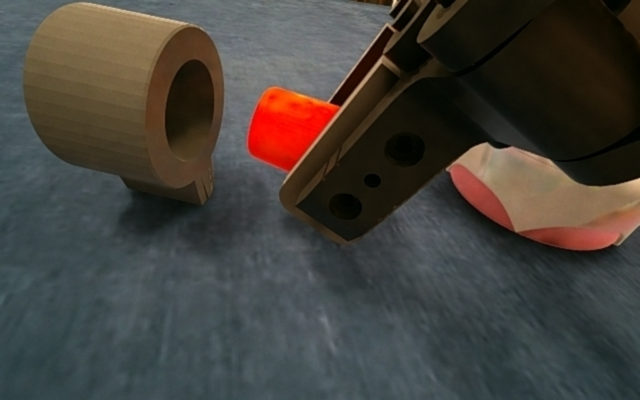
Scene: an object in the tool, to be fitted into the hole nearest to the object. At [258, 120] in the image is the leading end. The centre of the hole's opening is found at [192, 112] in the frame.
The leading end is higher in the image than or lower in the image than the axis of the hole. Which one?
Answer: Higher

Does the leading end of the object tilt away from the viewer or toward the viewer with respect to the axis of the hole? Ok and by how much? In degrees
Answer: 4° toward

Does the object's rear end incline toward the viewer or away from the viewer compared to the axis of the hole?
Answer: Away

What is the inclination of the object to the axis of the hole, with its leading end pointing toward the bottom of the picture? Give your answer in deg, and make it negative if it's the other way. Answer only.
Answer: -8

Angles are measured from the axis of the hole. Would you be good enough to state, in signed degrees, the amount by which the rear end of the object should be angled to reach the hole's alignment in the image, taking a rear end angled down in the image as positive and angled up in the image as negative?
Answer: -8°

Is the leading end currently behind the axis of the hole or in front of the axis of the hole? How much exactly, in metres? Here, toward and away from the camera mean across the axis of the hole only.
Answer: 0.003 m behind

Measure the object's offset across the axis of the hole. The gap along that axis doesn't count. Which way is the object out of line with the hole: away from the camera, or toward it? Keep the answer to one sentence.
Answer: It is out of line away from the camera.

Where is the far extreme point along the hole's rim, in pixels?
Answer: [213, 116]

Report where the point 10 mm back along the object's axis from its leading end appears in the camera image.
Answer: [293, 133]

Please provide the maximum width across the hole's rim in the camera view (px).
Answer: 102

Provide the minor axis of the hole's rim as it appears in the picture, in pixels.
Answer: 48

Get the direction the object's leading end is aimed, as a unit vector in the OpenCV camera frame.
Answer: [-0.94, -0.34, -0.04]

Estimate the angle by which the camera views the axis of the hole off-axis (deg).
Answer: 64

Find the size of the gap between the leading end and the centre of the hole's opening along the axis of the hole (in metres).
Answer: 0.017

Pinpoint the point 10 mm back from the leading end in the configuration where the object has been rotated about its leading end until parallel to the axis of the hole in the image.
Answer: [294, 128]

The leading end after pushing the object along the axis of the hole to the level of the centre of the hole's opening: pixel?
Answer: [198, 107]

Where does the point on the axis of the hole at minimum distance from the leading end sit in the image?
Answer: [254, 125]
